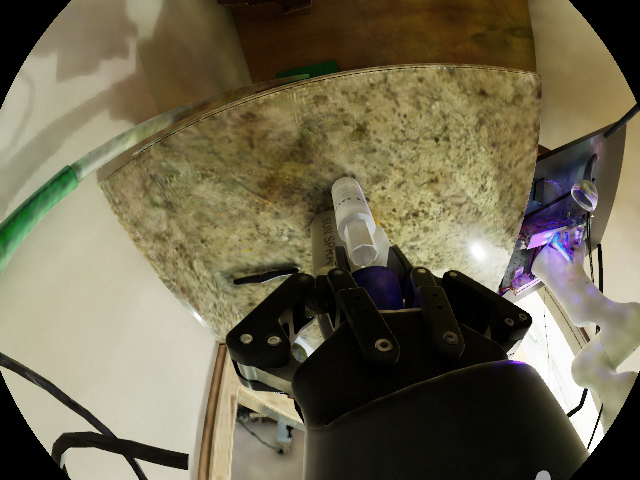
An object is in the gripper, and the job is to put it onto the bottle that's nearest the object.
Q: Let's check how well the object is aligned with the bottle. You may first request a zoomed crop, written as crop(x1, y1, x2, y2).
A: crop(290, 170, 440, 320)
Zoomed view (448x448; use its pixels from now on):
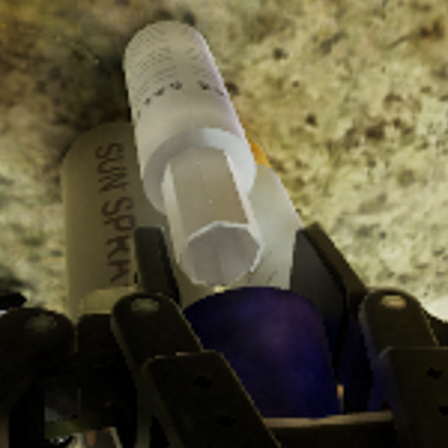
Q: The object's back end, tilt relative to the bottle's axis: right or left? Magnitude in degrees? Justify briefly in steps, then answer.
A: Leading end at (243, 337)
10 mm back along its center line: (249, 375)
If it were straight, that would be at (252, 372)
The difference has a component of 3.6 px left
At about 4.8 px/mm, that's 3.6 / 4.8 = 0.8 mm
Its back end leans asin(0.8 / 10) = 5° that way, so its leading end points right
Answer: Left, 5°
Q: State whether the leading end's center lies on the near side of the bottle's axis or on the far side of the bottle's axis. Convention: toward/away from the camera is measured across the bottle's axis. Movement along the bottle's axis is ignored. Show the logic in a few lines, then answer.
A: Leading end at (243, 337), bottle at (220, 255)
Gap along the axis ≈ 37.7 mm
Pushed straight on, it lands at (215, 228)
Its miss has a component of 27.9 px to the near side
Scale that way ≈ 2.86 px/mm
Offset = 27.9 / 2.86 = 9.8 mm
Answer: Near side
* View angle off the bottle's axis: 43°
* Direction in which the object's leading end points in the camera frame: [0.02, -0.68, 0.73]
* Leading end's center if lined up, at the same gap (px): (248, 364)
